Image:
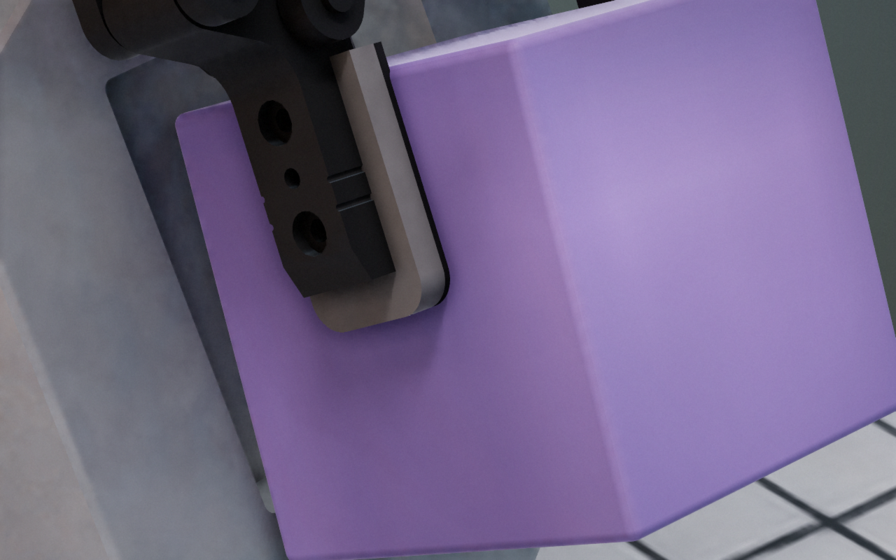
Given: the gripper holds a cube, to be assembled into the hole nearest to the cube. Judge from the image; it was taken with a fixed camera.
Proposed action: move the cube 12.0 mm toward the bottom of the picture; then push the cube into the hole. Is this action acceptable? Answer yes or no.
No. That move goes the wrong way. Twist the cube 8 degrees anticlockwise, as seen from its rear end. Shift the cube 12.0 mm toward the top of the picture. Then push it straight in.
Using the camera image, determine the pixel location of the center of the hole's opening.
[337, 219]
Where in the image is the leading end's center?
[382, 287]
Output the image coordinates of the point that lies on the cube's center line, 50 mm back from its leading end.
[621, 250]
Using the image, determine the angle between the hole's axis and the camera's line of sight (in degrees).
45 degrees
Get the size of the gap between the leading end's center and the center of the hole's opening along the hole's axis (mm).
7.6 mm
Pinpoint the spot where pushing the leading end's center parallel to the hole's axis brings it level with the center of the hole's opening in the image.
[349, 293]
